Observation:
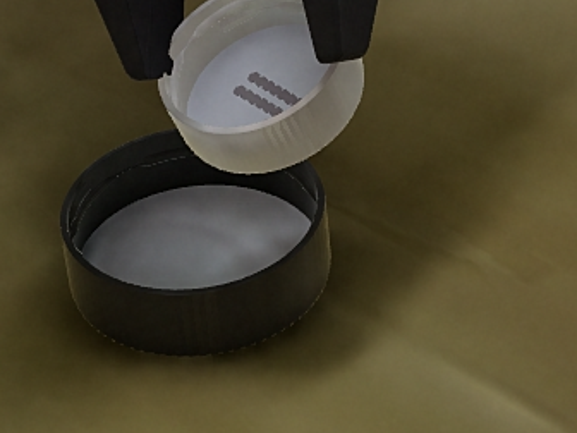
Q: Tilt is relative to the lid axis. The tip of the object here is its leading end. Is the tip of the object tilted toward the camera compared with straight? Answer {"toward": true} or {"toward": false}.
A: {"toward": false}
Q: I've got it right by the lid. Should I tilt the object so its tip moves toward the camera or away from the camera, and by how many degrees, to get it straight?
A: Tip toward the camera, 10.2°
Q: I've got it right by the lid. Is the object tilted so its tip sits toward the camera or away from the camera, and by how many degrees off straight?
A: Tip away from the camera, 10.2°
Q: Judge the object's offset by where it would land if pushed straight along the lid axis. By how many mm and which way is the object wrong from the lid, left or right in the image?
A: 14.9 mm right
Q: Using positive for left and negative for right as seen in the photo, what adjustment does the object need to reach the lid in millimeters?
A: +14.9 mm
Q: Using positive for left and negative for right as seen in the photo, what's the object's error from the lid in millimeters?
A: -14.9 mm
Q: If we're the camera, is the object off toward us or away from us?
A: toward us
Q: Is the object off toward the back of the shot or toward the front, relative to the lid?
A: Toward the front
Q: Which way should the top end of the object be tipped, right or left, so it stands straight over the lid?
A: It should be tipped right.
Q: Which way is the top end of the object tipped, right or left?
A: It's tipped left.
